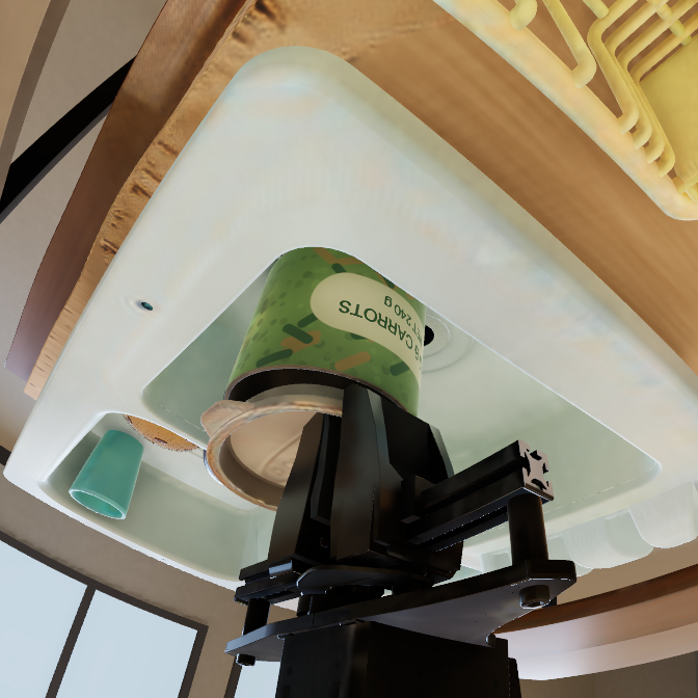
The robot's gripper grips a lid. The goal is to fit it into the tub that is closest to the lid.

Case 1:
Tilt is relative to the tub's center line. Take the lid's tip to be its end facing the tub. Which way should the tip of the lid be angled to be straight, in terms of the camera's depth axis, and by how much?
Toward the camera, 7°
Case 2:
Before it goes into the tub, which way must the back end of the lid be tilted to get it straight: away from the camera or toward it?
The back end must be tilted 7° away from the camera.
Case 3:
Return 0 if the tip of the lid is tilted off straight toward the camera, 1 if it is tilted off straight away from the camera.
1
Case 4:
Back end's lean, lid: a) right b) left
a
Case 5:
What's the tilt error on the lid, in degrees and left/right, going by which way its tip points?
5° left
